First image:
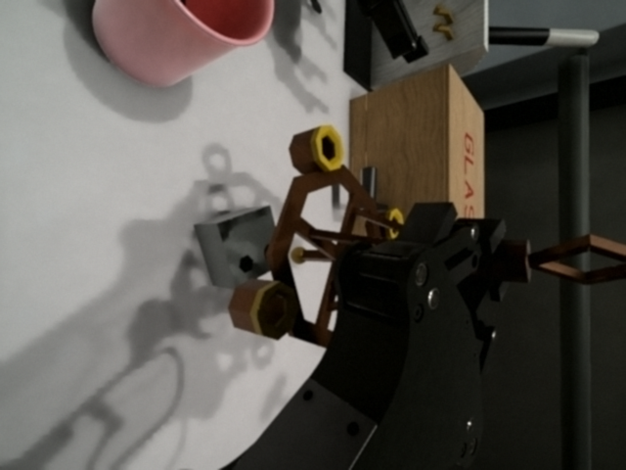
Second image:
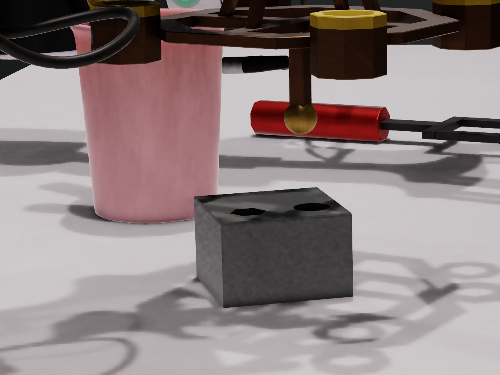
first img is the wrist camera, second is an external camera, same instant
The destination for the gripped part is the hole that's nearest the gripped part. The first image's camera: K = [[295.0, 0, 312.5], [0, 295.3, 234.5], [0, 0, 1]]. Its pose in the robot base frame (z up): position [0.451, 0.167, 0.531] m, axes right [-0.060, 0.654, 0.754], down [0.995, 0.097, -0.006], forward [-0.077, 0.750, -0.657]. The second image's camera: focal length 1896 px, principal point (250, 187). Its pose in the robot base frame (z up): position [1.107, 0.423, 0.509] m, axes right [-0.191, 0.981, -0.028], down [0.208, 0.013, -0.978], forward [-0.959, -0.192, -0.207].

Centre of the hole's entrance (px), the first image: (270, 251)
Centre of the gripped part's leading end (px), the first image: (293, 255)
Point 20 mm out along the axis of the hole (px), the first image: (289, 252)
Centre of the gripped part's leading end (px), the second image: (300, 134)
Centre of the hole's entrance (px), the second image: (311, 207)
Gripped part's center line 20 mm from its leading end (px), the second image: (300, 78)
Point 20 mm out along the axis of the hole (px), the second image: (310, 152)
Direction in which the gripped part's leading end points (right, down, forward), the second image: [0.01, 0.98, 0.19]
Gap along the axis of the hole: 26.9 mm
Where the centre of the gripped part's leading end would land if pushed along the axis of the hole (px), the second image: (302, 207)
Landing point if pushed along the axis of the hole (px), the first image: (267, 253)

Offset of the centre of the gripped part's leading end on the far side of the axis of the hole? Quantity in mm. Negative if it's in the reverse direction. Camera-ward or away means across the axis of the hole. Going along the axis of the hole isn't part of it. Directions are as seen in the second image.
-1.1

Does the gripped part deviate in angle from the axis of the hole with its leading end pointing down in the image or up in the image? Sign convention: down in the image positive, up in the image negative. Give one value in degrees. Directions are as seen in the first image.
1

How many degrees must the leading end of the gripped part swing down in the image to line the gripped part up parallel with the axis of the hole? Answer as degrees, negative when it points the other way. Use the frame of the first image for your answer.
-1
